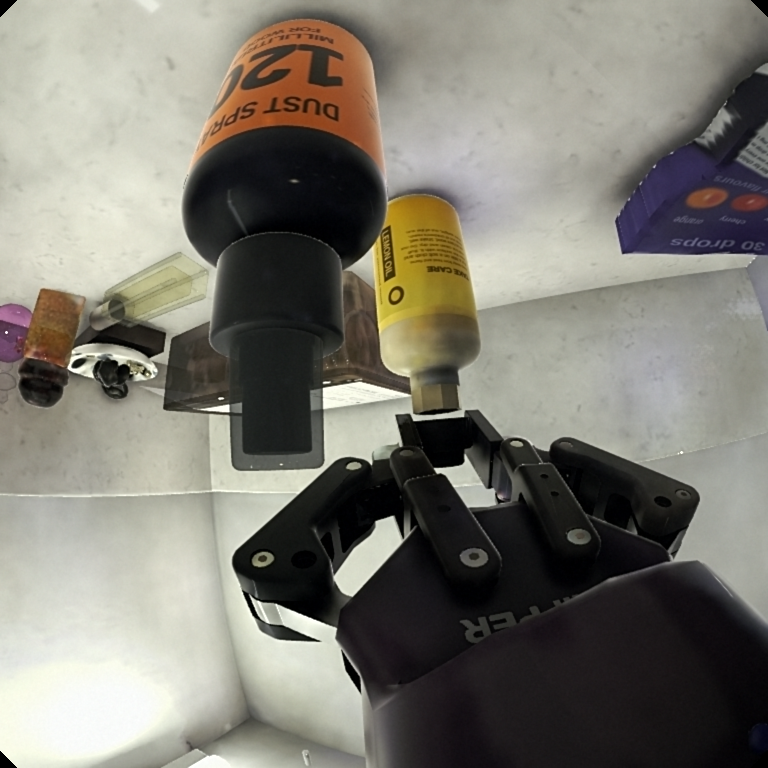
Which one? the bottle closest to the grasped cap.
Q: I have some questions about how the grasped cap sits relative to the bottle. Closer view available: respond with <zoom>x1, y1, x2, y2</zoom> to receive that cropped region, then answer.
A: <zoom>400, 370, 500, 470</zoom>
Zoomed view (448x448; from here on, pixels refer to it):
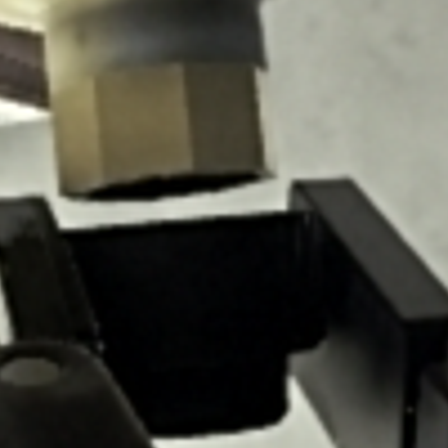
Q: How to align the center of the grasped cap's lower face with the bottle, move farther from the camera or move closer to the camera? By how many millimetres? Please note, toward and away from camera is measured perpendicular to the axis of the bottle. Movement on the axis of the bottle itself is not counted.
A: Can't tell exactly from this view: somewhere between 6.0 mm closer and 9.0 mm farther. I'd look again from closer, or from another side.
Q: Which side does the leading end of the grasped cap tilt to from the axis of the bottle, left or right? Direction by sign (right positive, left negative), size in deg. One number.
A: 1
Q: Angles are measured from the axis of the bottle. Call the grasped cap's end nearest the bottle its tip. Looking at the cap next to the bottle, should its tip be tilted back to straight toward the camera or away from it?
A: Its tip should be tilted back away from the camera.
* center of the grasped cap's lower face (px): [179, 220]
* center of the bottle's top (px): [169, 187]
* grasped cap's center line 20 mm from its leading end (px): [194, 422]
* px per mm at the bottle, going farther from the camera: 1.2
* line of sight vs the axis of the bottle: 83°
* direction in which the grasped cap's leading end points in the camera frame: [-0.07, -0.99, 0.12]
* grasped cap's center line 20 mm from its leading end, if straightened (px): [199, 422]
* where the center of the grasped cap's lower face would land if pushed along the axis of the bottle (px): [176, 187]
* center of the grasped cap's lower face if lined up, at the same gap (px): [173, 220]
